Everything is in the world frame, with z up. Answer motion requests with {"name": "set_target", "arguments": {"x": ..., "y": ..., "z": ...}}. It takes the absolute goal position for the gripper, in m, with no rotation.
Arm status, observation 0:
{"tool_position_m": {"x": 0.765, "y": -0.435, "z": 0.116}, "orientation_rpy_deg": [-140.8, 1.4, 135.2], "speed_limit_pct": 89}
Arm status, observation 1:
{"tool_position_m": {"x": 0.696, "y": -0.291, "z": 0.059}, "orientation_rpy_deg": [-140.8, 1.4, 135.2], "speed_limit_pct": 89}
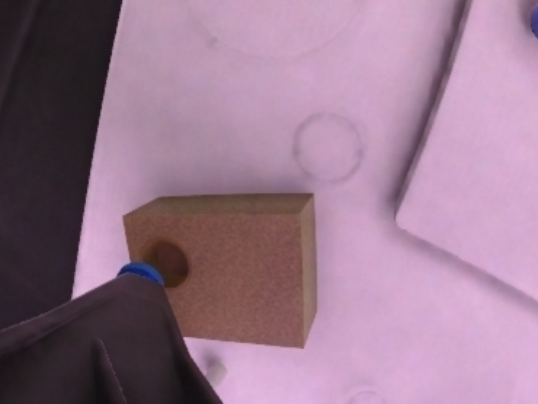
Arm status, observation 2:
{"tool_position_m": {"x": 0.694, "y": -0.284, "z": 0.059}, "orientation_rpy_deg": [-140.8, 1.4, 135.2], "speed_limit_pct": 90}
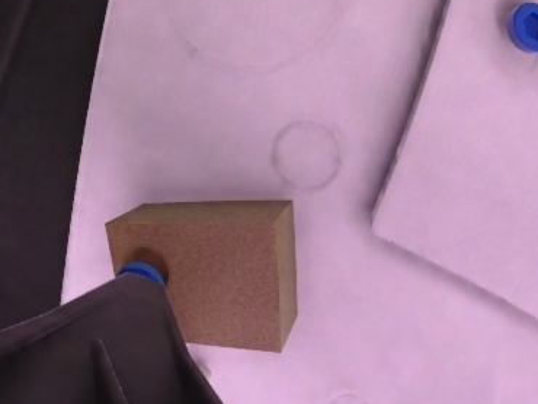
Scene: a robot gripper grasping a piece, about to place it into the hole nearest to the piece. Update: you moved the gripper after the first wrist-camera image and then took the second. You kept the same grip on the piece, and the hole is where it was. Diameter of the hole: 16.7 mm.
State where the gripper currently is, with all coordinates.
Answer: {"x": 0.694, "y": -0.284, "z": 0.059}
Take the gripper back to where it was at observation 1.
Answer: {"name": "set_target", "arguments": {"x": 0.696, "y": -0.291, "z": 0.059}}
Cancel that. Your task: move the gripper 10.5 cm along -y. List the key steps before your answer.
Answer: Now at {"x": 0.694, "y": -0.284, "z": 0.059}
Move by {"x": 0.000, "y": -0.105, "z": 0.000}
x: 0.694 + 0.000 = 0.694
y: -0.284 - 0.105 = -0.389
z: 0.059 + 0.000 = 0.059
Final answer: {"name": "set_target", "arguments": {"x": 0.694, "y": -0.389, "z": 0.059}}
